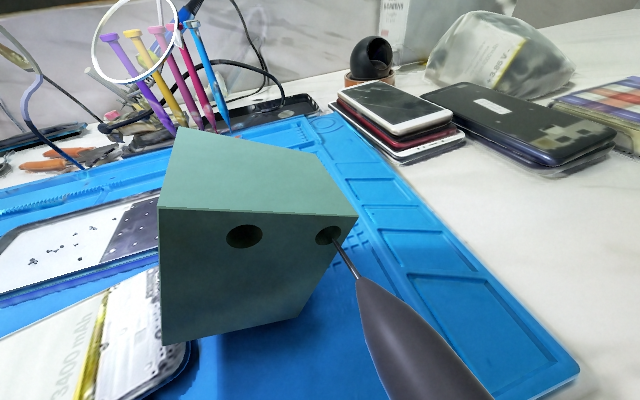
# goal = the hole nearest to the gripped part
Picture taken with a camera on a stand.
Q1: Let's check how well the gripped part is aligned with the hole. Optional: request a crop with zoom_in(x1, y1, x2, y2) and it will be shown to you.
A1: zoom_in(260, 190, 390, 320)
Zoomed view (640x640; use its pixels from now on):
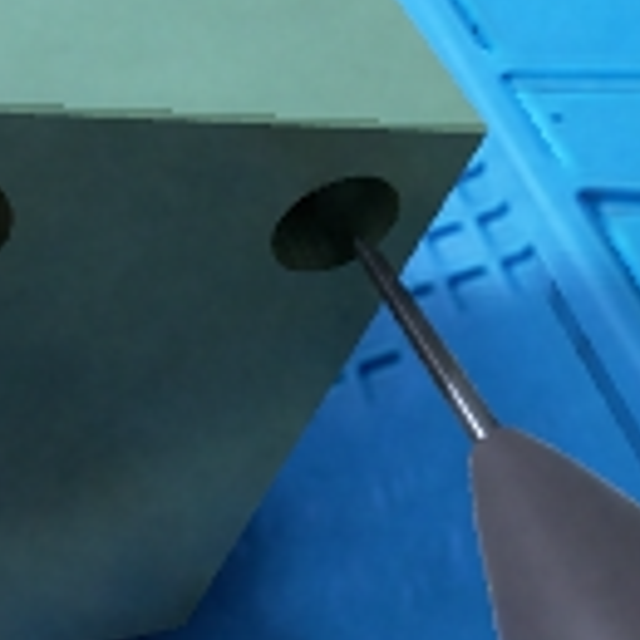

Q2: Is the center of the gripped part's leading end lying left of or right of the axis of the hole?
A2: Right

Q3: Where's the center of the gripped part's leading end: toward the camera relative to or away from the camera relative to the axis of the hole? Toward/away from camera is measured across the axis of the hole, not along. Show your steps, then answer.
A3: Leading end at [356, 236], hole at [336, 225]
Gap along the axis ≈ 0.7 mm
Pushed straight in, it lands at [352, 229]
Its miss has a component of 10.4 px away from the camera
Scale that way ≈ 7.55 px/mm
Offset = 10.4 / 7.55 = 1.4 mm
So: Away

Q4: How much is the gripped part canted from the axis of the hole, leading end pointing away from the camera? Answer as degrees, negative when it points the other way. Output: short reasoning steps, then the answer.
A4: If it were straight, the gripped part would be seen about 56° from end-on
It's seen about 38° from end-on
Its back end leans 56 - 38 = 18° toward the camera, so its leading end points away from the camera
So: +18

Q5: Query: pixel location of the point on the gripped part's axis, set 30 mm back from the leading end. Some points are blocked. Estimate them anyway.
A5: [556, 539]

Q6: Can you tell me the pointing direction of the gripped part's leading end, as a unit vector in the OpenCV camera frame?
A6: [-0.29, -0.36, 0.89]

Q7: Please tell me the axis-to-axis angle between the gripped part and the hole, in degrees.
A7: 19°
